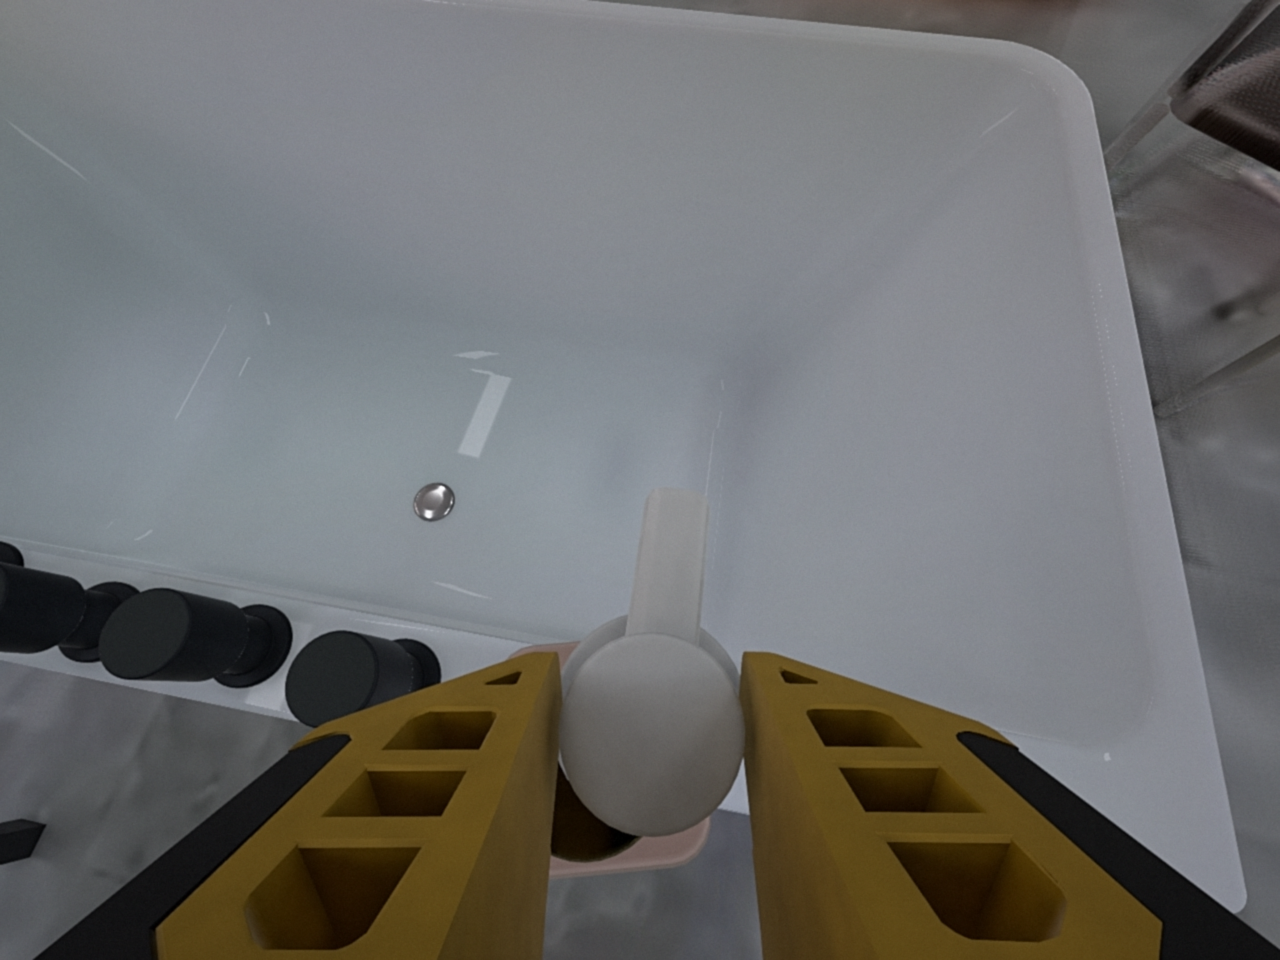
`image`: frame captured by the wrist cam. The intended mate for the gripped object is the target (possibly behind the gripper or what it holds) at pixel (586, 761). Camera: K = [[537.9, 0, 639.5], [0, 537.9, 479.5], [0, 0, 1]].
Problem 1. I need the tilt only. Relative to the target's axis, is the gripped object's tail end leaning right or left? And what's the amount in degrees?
0.0 degrees
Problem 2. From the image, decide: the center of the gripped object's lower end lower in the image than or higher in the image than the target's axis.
Higher
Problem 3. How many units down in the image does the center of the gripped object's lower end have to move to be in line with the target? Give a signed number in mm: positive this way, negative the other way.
11.2
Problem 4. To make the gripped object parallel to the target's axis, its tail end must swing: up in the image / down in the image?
Up
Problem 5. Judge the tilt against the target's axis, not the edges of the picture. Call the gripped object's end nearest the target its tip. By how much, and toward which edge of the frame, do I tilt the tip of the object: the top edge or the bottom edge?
1.7° toward the bottom edge
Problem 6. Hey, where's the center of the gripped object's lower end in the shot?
(649, 712)
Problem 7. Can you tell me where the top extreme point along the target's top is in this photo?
(589, 669)
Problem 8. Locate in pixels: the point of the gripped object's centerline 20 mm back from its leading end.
(650, 719)
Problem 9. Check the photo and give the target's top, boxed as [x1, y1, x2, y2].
[500, 670, 672, 863]
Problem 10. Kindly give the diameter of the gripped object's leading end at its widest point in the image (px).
214 px
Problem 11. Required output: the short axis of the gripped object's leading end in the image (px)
195 px
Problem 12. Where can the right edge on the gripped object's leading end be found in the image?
(748, 712)
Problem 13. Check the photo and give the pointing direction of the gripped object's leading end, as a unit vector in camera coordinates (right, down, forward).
[0.01, 0.34, 0.94]
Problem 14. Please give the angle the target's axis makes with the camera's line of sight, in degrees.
8.1 degrees
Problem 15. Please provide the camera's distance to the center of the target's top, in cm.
14.5 cm
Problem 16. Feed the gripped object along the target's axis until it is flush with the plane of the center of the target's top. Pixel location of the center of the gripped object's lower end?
(649, 710)
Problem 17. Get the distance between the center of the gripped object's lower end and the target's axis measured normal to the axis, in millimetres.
18.8 mm
